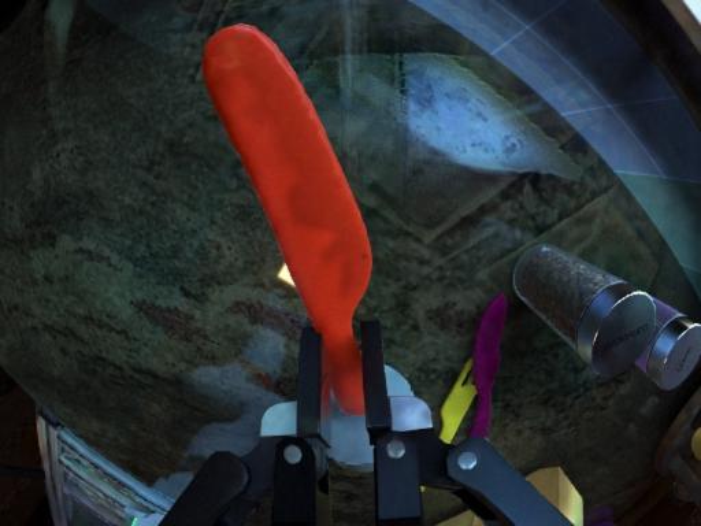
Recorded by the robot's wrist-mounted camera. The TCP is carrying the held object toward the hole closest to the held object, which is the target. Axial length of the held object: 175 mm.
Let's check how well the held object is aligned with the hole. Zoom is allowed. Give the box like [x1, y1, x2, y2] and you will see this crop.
[280, 340, 420, 480]
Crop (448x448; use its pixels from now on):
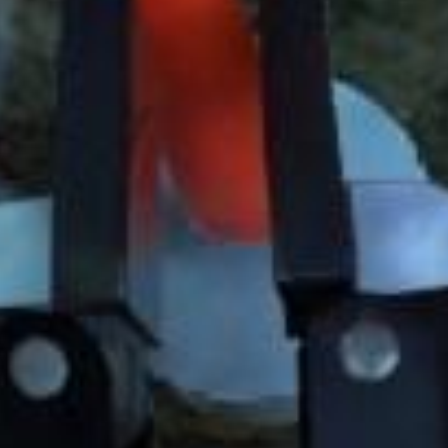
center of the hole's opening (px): (251, 223)
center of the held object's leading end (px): (258, 239)
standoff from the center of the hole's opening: 4.2 mm
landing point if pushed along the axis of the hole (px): (261, 246)
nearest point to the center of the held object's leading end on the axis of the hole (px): (248, 216)

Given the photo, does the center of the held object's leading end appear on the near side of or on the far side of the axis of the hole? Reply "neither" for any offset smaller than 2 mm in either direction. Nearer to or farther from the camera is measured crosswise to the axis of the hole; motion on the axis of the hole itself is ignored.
near side

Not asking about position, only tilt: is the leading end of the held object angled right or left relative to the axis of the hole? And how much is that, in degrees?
left, 1.4°

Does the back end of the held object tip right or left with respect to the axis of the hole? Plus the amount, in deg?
right, 1.4°

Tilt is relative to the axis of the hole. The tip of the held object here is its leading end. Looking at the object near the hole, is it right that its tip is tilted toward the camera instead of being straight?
Yes

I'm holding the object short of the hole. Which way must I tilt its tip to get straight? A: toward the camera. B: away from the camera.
B
